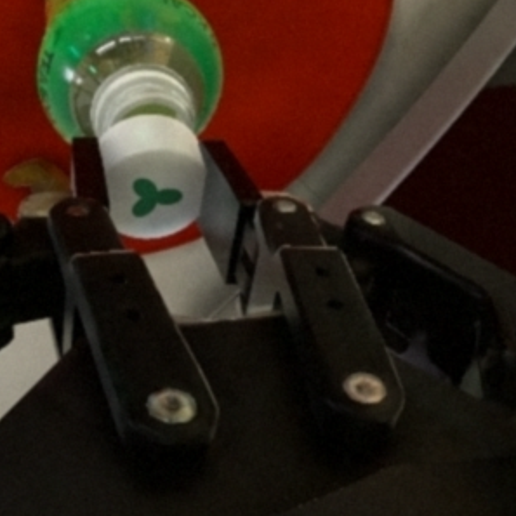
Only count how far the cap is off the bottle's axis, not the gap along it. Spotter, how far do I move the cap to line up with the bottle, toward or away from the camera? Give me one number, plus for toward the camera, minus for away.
+1.9 mm

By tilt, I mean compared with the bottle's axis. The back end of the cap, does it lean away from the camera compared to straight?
Yes

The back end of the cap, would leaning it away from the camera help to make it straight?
No

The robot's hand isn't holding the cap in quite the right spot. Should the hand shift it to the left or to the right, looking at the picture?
It should shift it to the right.

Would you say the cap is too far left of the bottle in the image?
Yes

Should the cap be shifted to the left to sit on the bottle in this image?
No
